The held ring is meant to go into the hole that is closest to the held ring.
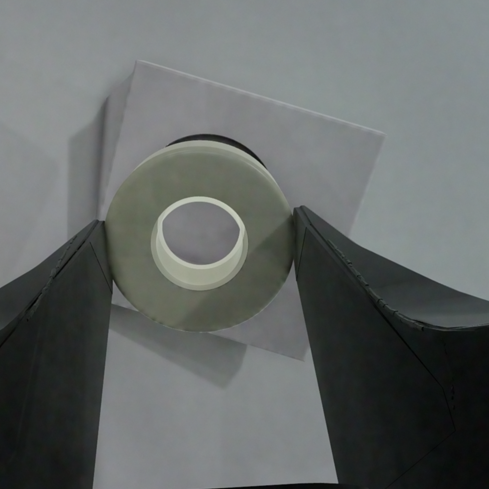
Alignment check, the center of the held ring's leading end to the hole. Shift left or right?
Left

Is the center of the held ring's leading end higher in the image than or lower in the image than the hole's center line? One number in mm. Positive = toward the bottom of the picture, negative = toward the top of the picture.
-5

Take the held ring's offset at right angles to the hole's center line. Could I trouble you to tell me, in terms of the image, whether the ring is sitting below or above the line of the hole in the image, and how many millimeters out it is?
Above, 5 mm

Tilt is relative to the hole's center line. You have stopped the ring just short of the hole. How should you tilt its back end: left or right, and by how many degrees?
Left, 6°

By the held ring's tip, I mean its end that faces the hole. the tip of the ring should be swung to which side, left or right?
right

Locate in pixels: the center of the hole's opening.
(206, 205)

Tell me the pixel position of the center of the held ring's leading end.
(201, 227)

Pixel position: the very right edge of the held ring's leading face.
(287, 227)

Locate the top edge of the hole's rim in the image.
(205, 133)

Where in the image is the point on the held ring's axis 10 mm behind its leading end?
(200, 236)

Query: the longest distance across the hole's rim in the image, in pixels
141

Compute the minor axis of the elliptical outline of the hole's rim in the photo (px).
136

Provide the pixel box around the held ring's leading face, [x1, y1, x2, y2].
[114, 139, 287, 308]

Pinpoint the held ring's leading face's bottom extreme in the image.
(201, 308)

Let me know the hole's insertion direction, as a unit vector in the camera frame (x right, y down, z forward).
[0.09, -0.27, 0.96]

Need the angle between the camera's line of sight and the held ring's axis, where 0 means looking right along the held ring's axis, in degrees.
14

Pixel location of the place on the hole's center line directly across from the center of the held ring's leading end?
(184, 245)

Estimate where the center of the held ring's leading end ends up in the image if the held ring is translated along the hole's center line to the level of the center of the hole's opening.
(218, 191)
